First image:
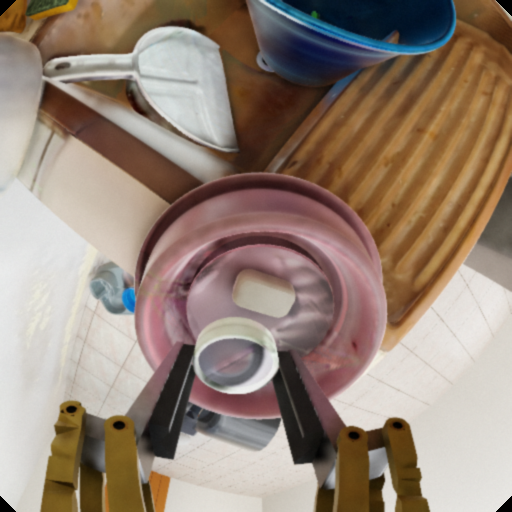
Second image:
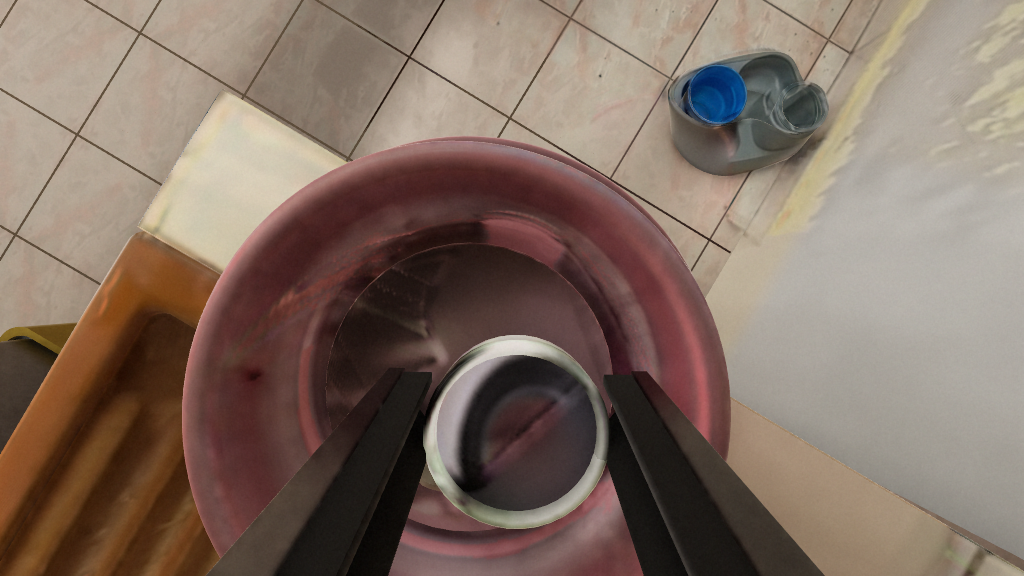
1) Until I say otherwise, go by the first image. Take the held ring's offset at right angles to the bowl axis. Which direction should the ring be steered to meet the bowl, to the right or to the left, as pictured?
It should be steered to the right.
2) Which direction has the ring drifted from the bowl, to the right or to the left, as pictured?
It has drifted to the left.
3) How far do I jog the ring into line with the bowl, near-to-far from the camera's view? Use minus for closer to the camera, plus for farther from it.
+3 mm
